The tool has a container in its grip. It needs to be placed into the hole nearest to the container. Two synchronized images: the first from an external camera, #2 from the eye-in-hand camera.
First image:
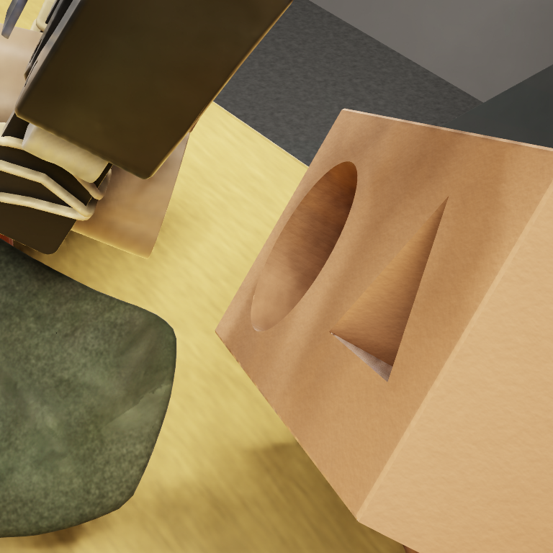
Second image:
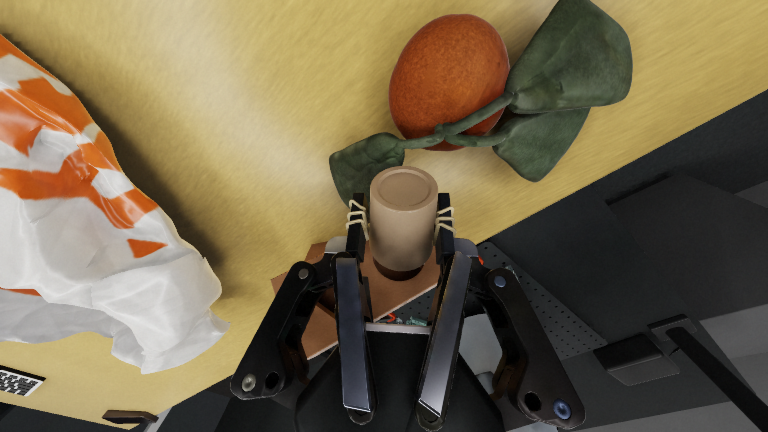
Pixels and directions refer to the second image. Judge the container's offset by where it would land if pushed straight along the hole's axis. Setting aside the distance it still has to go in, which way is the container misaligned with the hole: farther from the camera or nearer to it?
Nearer
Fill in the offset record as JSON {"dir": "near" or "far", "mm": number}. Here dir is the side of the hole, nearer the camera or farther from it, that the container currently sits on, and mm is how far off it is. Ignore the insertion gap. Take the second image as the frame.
{"dir": "near", "mm": 1.9}
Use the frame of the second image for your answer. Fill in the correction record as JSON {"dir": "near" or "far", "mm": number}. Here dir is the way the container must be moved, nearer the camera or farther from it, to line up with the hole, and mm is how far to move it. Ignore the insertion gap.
{"dir": "far", "mm": 1.9}
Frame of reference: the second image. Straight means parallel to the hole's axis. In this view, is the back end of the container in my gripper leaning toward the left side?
Yes
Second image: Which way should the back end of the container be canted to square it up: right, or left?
It should be canted right.
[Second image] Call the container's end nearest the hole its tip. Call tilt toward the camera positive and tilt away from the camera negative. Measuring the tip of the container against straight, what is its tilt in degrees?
+14.2°
